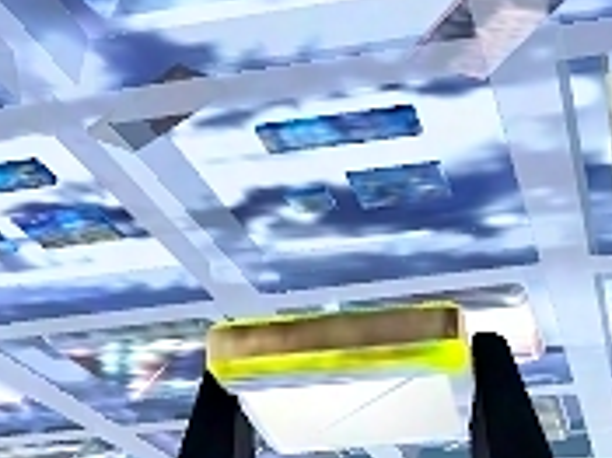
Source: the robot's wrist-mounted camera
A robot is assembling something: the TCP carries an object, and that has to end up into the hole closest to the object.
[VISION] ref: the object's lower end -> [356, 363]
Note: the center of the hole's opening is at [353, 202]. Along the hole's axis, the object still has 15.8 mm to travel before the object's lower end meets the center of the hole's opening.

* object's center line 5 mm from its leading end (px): [357, 405]
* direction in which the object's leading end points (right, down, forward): [-0.05, -0.93, 0.37]
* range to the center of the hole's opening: 13.8 cm
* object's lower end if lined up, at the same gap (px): [356, 337]
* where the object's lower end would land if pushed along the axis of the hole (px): [353, 234]

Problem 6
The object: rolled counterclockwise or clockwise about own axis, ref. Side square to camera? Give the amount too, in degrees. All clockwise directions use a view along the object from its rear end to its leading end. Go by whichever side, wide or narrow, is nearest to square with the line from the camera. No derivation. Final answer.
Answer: counterclockwise, 8°

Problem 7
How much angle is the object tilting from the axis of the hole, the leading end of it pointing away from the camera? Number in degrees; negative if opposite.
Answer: 2

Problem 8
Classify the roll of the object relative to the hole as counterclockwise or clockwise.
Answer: clockwise

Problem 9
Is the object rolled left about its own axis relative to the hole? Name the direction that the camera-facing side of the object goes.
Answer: no

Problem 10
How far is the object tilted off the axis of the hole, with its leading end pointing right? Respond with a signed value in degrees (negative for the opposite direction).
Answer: -1

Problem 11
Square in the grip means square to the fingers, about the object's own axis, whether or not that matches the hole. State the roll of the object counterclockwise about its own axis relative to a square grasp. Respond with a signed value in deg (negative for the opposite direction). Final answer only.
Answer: 7

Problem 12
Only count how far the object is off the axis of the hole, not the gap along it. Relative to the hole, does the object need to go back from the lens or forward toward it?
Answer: Forward toward the lens, 8.4 mm.

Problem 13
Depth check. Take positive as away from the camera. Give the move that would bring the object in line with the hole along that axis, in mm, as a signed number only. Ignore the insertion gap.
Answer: -8.4
